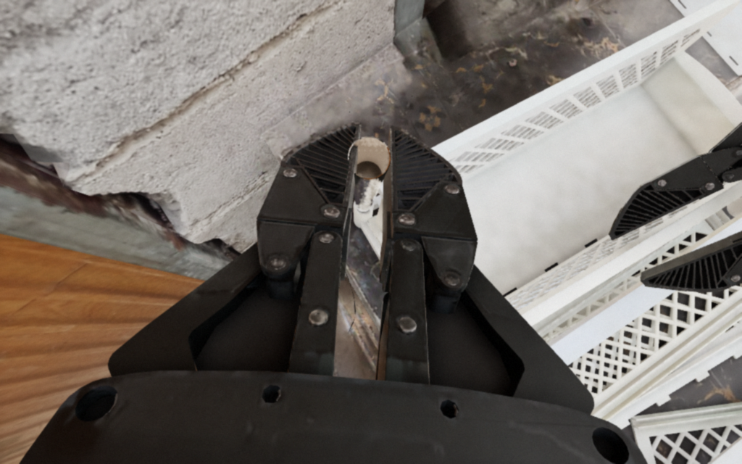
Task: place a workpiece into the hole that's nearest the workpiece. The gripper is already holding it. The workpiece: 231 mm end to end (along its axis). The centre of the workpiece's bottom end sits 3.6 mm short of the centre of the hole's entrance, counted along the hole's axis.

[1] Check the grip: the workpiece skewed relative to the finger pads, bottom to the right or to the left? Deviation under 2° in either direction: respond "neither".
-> neither
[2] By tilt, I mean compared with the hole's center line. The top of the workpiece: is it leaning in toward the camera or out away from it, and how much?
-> In toward the camera, 14 degrees
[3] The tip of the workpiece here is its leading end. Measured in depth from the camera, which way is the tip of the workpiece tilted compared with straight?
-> Away from the camera
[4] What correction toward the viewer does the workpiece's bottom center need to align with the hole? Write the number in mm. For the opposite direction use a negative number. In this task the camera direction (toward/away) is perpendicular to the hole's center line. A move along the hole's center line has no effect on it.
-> 0.4
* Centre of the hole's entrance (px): (363, 205)
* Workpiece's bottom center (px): (363, 203)
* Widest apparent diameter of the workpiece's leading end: 16 px
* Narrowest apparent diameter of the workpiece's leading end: 16 px
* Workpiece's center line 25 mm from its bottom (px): (363, 202)
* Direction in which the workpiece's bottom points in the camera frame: [-0.03, -0.01, 1.00]
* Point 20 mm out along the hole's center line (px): (363, 198)
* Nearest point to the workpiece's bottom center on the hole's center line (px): (363, 204)
